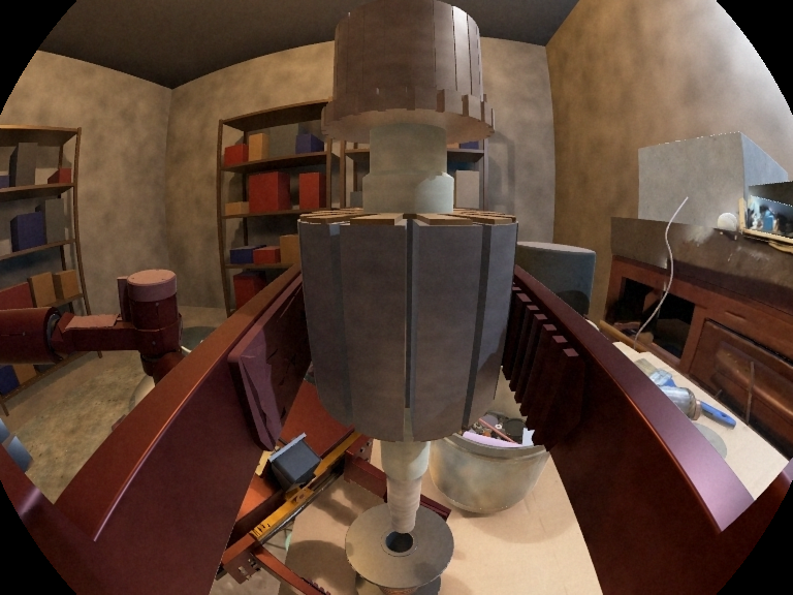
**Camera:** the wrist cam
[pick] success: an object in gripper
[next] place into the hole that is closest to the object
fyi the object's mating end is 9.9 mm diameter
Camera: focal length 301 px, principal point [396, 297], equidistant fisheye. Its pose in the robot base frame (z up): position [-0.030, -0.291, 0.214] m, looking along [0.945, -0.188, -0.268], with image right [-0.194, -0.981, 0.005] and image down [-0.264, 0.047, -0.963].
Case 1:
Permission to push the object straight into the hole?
No. Swing the object's upper end 4° away from the camera, pivoting on its lower end. Shift the object 1.4 mm left and 6.9 mm away from the camera. Then slide it straight in.
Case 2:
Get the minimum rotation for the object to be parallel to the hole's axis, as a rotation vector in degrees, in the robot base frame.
[1, 4, 0]
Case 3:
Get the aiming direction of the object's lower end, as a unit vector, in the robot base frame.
[0.06, -0.02, -1.00]
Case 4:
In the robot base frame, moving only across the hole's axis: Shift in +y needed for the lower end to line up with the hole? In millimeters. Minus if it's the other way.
-0.2
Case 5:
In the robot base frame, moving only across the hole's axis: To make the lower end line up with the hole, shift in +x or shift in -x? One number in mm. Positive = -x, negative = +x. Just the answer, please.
-7.0
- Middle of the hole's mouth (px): [399, 541]
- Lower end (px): [403, 524]
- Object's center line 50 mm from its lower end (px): [404, 453]
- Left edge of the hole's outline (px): [385, 540]
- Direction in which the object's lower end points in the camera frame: [0.00, 0.94, 0.33]
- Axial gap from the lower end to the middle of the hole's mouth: 29.5 mm
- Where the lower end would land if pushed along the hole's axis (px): [401, 552]
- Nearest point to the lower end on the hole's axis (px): [400, 512]
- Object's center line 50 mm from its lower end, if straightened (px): [405, 446]
